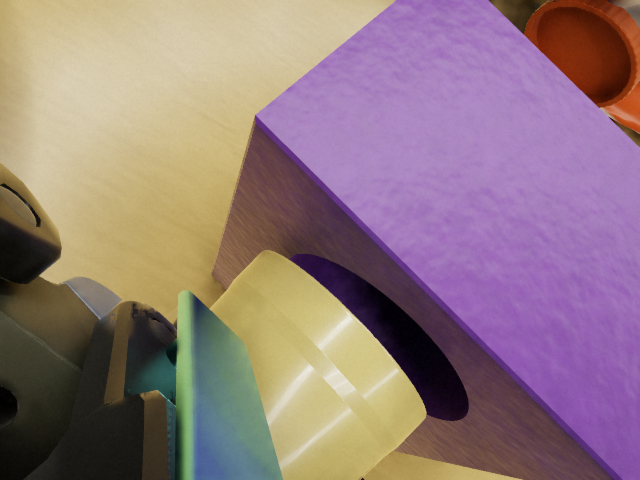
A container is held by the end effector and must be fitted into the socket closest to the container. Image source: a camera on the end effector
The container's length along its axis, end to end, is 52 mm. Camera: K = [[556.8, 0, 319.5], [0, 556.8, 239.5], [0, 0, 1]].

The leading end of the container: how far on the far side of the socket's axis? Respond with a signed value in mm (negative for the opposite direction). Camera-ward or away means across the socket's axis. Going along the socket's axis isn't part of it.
-6.3

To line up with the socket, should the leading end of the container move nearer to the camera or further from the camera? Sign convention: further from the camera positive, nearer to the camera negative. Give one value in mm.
+6.3

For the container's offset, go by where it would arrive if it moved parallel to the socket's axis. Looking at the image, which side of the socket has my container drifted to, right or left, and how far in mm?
Left, 5.3 mm

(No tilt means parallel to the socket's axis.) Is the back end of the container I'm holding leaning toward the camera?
No.

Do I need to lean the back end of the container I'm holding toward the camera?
Yes.

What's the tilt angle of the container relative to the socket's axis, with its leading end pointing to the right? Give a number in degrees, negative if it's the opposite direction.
+3

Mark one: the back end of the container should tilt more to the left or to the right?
right

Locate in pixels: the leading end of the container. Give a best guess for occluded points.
(339, 334)

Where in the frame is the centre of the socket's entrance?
(369, 339)

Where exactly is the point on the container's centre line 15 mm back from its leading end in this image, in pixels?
(285, 388)

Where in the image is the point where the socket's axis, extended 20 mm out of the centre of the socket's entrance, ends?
(306, 412)

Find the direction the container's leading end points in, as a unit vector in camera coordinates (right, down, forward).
[0.71, -0.66, 0.25]

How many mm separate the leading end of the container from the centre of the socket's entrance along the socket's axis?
5.3 mm

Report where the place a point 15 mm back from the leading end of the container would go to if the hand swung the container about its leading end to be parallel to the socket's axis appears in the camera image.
(288, 391)

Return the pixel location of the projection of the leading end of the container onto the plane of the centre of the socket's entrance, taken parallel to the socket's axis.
(356, 315)

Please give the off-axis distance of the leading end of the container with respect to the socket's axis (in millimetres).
8.2 mm
